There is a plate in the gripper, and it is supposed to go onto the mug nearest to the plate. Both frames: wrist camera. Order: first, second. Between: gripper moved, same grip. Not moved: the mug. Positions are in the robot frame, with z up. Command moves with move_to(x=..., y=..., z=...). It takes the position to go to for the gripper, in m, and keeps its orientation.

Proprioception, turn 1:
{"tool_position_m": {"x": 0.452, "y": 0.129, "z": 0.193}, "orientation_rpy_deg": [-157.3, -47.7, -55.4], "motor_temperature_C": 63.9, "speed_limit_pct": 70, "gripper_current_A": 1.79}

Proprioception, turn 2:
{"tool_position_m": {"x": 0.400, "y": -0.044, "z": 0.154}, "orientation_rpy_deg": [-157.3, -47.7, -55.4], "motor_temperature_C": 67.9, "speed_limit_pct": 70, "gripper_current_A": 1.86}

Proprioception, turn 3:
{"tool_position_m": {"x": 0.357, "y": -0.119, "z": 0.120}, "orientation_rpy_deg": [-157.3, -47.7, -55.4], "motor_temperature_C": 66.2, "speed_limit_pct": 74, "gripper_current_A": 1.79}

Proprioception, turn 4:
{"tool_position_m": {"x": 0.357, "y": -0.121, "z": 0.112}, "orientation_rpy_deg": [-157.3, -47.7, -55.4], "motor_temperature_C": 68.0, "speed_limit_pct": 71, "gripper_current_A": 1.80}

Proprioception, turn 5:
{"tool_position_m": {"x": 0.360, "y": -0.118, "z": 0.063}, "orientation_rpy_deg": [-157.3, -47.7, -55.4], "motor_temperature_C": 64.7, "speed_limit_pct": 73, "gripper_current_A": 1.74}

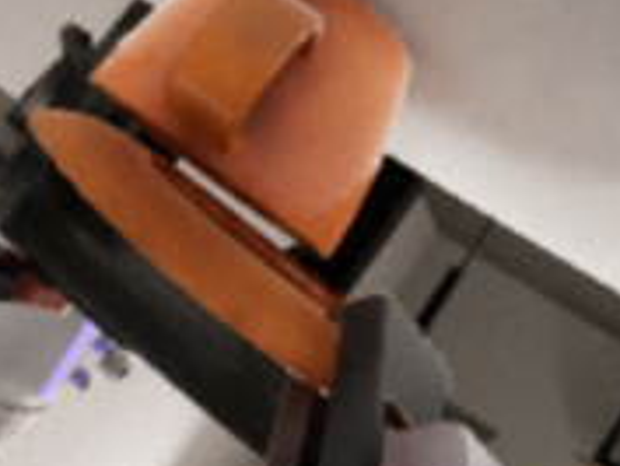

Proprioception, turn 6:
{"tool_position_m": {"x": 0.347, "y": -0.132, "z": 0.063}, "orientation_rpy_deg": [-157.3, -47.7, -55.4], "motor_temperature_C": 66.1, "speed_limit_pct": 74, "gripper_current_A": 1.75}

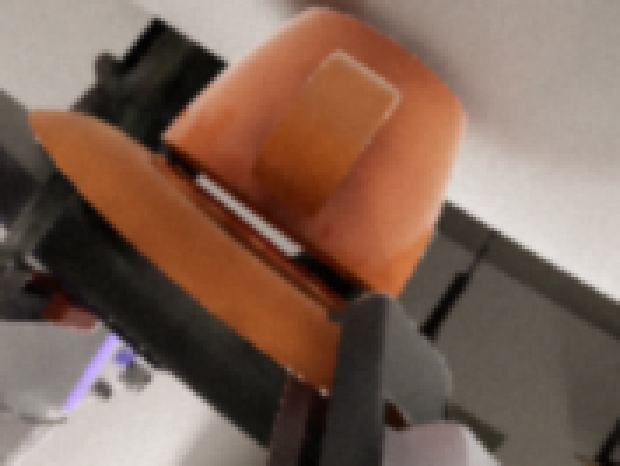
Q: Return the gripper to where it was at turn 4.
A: move_to(x=0.357, y=-0.121, z=0.112)

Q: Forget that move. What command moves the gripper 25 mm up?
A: move_to(x=0.347, y=-0.132, z=0.088)
